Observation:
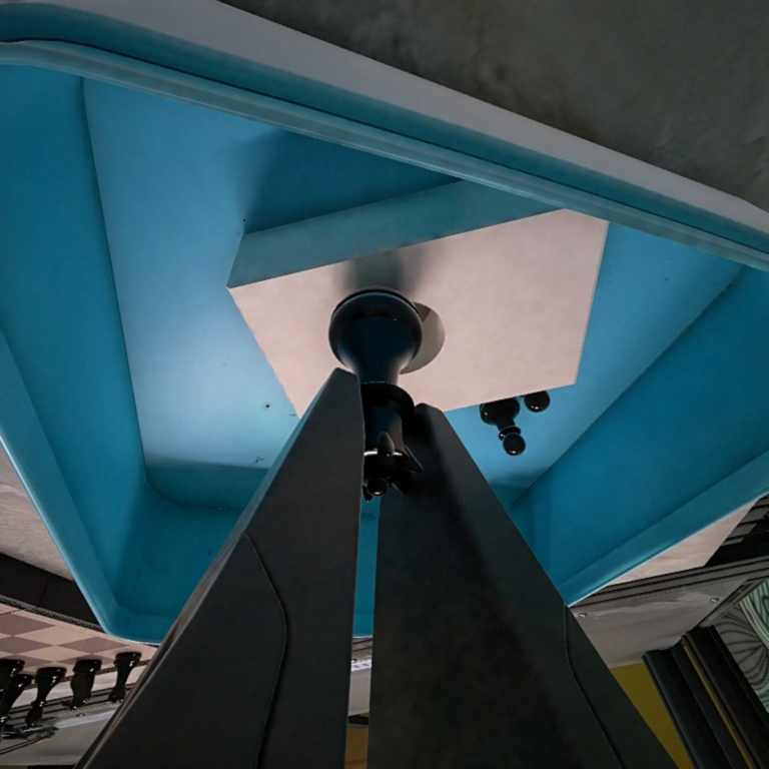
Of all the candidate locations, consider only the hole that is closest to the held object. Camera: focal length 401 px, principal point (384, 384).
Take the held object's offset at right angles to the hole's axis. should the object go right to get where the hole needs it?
yes

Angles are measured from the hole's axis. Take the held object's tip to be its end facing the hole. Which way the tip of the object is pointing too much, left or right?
It points too much to the right.

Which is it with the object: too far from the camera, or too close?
Too close to the camera, 12.6 mm.

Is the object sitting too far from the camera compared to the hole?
No
